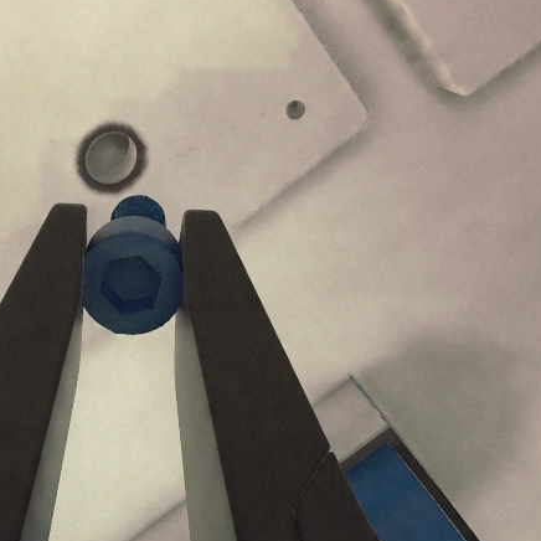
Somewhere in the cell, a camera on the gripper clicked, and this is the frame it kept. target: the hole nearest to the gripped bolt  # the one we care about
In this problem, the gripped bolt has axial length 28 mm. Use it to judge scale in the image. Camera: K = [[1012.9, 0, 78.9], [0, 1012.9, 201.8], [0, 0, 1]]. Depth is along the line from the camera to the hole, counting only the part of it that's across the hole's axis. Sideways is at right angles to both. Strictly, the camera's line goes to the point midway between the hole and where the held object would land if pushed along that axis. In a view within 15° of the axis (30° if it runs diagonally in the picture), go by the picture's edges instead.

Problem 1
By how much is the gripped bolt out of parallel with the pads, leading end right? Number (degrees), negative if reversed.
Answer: 3

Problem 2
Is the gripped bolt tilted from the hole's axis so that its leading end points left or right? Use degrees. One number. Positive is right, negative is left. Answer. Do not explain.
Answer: 8

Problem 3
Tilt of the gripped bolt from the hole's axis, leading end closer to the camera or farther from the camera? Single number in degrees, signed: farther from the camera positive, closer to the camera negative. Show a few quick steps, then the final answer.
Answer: Leading end at (138, 221)
20 mm back along its center line: (134, 263)
If it were straight, that would be at (164, 269)
The difference has a component of 18.4 px closer to the camera
At about 7.51 px/mm, that's 18.4 / 7.51 = 2.5 mm
Its rear end leans asin(2.5 / 20) = 7° that way, so its leading end points farther from the camera
Answer: 7

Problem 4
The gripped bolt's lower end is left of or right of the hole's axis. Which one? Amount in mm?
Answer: left, 1.0 mm

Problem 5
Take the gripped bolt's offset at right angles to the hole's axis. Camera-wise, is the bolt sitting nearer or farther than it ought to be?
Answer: farther
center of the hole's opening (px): (111, 159)
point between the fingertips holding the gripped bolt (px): (123, 228)
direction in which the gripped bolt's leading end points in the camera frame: [0.08, -0.24, 0.97]
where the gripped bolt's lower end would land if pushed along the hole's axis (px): (109, 167)
